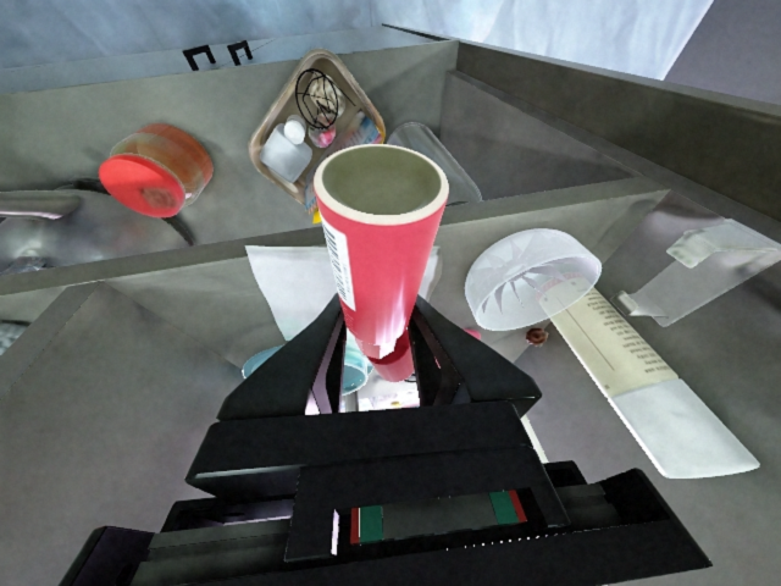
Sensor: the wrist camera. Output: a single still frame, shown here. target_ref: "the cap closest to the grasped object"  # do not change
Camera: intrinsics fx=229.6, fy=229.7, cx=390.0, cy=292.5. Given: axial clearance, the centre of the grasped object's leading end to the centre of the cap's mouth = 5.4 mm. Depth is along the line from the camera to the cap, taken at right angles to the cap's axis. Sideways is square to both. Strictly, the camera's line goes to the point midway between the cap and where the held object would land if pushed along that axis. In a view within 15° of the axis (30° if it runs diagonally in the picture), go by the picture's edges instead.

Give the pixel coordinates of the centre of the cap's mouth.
[386, 341]
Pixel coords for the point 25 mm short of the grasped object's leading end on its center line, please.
[377, 322]
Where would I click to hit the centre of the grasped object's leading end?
[376, 338]
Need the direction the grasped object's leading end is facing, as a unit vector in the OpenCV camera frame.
[-0.06, 0.54, 0.84]
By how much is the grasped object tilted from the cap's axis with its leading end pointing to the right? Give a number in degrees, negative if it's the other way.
-11
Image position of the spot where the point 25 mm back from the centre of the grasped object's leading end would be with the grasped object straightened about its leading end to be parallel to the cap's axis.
[365, 318]
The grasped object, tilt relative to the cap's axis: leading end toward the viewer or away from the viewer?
away
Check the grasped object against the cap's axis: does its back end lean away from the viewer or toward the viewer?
toward
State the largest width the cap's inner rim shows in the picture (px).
46
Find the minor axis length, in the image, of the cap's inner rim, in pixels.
40
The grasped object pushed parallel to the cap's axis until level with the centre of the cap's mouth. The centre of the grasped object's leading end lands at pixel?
[378, 342]
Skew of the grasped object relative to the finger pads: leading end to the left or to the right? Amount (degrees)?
0°
